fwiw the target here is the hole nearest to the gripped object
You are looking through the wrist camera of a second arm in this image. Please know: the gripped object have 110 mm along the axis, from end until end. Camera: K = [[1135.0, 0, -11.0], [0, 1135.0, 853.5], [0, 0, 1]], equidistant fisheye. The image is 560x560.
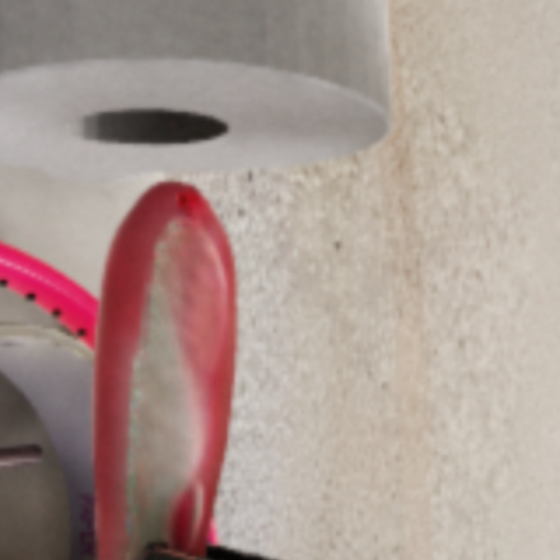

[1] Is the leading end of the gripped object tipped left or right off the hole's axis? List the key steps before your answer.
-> Leading end at (175, 183)
50 mm back along its center line: (154, 513)
If it were straight, that would be at (178, 514)
The difference has a component of 24.0 px left
At about 6.73 px/mm, that's 24.0 / 6.73 = 3.6 mm
Its rear end leans asin(3.6 / 50) = 4° that way, so its leading end points right
Final answer: Right
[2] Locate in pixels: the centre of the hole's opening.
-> (146, 128)
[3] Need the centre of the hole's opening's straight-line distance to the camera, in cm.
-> 19.1 cm
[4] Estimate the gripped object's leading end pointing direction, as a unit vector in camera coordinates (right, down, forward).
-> [0.05, -0.92, -0.39]
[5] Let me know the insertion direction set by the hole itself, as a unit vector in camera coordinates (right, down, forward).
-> [-0.03, -0.92, -0.39]
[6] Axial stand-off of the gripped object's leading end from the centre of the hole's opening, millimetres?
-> 12.3 mm
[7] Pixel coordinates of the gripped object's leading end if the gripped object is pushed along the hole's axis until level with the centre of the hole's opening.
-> (172, 105)
